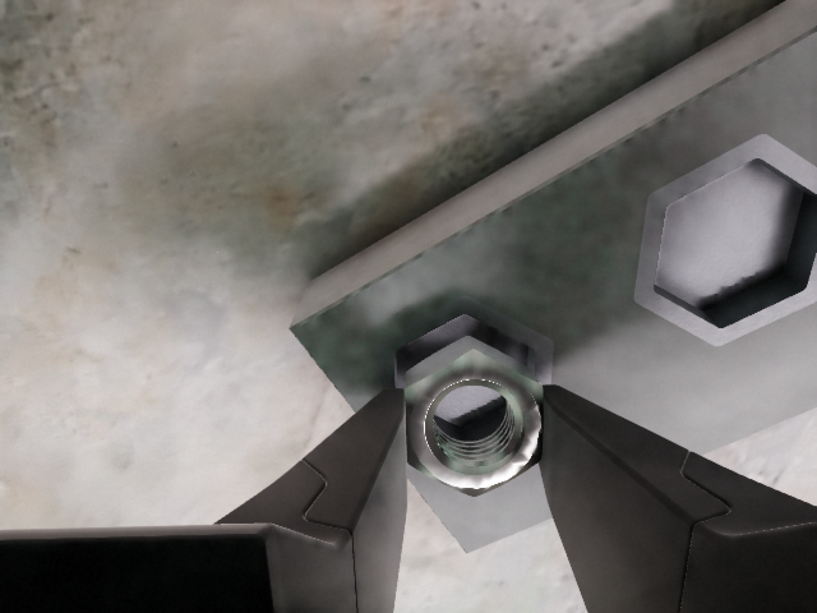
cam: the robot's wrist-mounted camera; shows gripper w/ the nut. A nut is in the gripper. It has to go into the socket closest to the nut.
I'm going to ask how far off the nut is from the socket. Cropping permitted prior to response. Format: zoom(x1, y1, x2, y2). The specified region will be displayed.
zoom(320, 270, 570, 520)
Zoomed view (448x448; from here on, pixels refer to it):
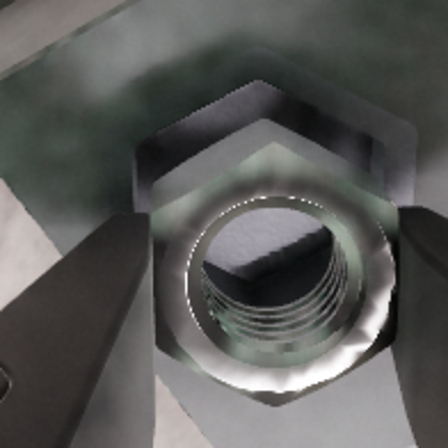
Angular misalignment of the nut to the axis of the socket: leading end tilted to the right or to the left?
left
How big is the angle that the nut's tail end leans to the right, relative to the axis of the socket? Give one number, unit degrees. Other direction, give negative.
3
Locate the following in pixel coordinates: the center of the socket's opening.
x=257, y=207
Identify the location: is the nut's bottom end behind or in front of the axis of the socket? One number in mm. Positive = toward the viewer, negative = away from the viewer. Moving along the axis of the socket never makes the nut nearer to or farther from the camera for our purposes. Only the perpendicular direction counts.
-0.2
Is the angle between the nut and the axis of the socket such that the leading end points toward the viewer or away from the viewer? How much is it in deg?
15° away
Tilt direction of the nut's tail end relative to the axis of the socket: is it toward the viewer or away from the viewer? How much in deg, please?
15° toward
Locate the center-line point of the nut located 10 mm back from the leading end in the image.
x=273, y=273
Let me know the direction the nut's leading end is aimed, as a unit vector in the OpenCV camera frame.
[0.00, -0.18, 0.98]
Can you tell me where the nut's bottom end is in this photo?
x=263, y=238
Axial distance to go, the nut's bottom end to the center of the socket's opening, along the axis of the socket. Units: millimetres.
5.7 mm
